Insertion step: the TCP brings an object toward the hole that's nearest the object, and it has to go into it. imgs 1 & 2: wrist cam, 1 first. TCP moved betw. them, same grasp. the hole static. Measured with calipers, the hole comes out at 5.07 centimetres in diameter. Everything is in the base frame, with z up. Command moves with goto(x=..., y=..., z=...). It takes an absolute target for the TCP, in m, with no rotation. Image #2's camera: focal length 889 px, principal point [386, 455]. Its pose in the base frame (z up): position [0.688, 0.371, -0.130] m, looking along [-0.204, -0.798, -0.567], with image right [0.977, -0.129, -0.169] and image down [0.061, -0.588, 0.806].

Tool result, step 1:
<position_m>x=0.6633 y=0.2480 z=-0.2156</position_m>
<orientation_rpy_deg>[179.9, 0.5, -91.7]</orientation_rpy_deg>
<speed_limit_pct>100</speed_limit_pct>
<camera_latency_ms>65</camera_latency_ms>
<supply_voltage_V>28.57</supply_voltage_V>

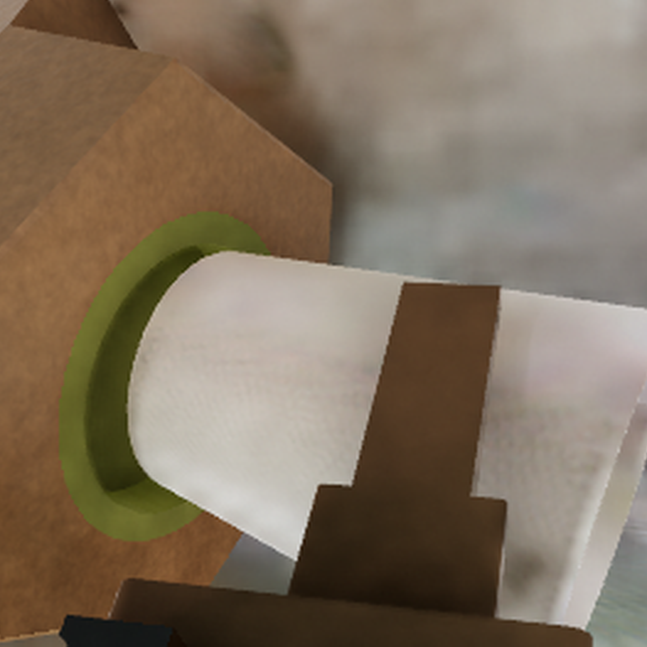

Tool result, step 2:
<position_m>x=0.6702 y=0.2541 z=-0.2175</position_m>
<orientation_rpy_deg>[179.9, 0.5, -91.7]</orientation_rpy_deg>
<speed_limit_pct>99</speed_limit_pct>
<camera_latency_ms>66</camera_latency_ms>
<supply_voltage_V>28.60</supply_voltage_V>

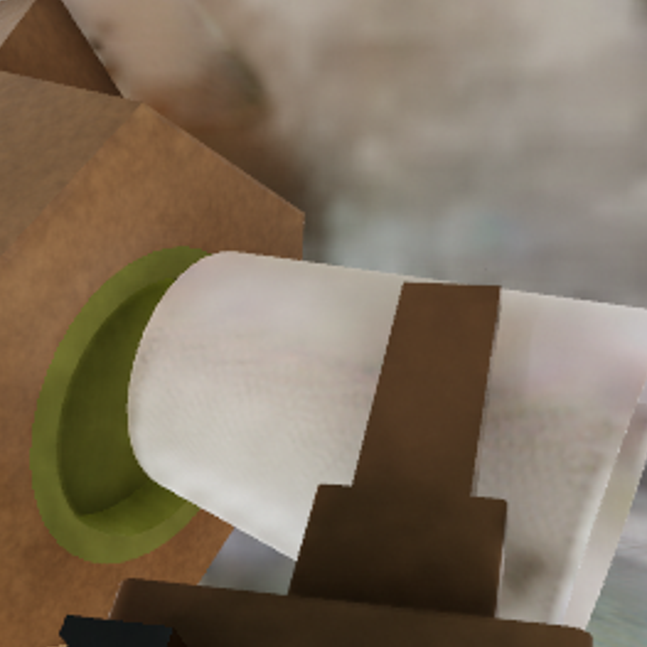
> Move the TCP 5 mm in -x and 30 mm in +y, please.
goto(x=0.6652, y=0.2841, z=-0.2175)
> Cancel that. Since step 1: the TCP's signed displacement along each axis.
x=0.0069 y=0.0061 z=-0.0019
